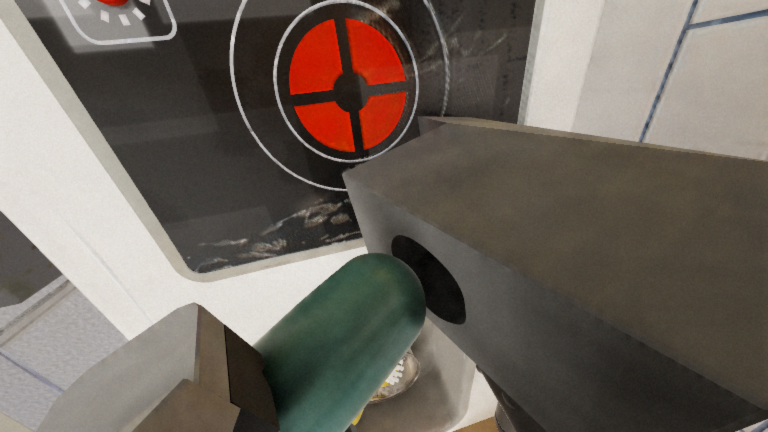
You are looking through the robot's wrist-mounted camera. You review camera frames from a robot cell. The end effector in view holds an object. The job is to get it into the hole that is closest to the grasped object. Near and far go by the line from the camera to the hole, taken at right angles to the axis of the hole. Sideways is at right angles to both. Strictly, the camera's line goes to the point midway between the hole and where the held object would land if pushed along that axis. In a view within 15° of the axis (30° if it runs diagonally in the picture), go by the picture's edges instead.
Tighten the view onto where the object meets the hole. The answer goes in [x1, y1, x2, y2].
[230, 140, 520, 430]
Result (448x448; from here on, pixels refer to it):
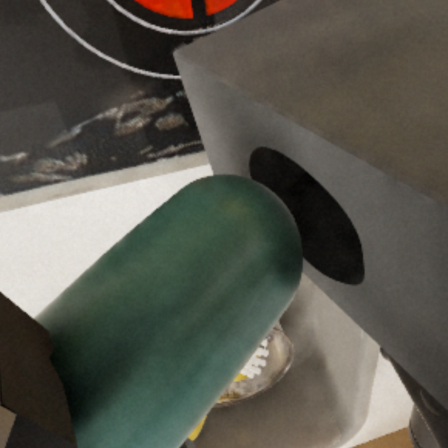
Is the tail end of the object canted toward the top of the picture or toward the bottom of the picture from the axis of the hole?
down
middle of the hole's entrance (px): [301, 217]
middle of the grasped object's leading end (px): [274, 200]
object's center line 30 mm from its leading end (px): [125, 356]
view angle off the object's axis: 70°
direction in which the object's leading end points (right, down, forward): [0.69, -0.59, 0.41]
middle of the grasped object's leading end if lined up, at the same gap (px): [295, 221]
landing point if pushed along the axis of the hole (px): [280, 196]
